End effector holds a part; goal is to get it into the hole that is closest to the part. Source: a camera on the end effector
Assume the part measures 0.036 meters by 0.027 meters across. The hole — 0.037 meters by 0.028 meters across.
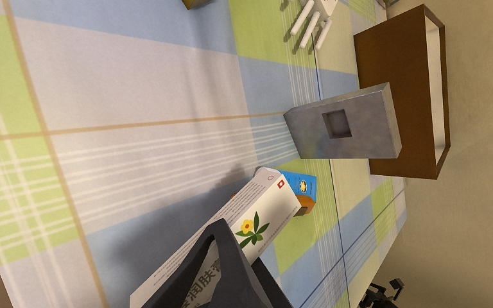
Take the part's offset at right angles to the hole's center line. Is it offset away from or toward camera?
Toward
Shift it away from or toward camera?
Away
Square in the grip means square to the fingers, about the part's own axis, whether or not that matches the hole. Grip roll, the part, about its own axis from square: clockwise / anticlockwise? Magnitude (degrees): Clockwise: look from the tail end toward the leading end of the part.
1° anticlockwise
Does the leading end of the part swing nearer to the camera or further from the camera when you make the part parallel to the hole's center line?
further
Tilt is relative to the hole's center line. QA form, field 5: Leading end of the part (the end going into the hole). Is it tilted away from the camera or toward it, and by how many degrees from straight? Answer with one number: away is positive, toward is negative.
-12°
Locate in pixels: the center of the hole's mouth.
[336, 124]
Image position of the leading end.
[281, 186]
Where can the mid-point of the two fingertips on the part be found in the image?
[231, 237]
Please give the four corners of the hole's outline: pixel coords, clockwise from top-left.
[321, 113], [344, 108], [352, 136], [329, 138]
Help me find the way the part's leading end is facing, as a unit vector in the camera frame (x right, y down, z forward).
[0.70, -0.61, 0.36]
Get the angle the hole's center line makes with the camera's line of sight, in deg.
33
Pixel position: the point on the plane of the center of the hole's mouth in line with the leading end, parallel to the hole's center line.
[339, 121]
